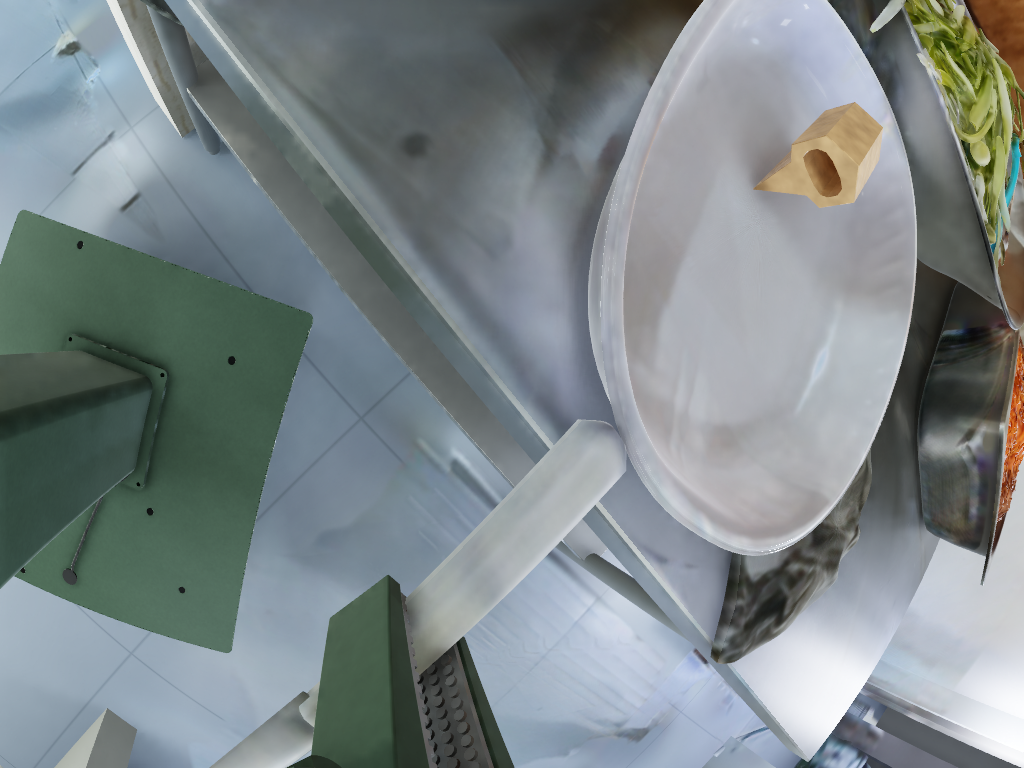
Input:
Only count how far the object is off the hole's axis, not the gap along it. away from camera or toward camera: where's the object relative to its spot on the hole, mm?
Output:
away from camera, 2 mm
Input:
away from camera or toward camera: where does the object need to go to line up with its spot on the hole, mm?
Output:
toward camera, 2 mm
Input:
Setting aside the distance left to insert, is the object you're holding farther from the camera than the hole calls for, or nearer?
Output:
Farther
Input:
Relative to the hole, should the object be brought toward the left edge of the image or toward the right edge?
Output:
It should be brought toward the left edge.
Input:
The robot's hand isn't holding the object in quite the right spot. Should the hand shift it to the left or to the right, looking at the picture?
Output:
It should shift it to the left.
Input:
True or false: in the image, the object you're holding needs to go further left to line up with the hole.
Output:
True
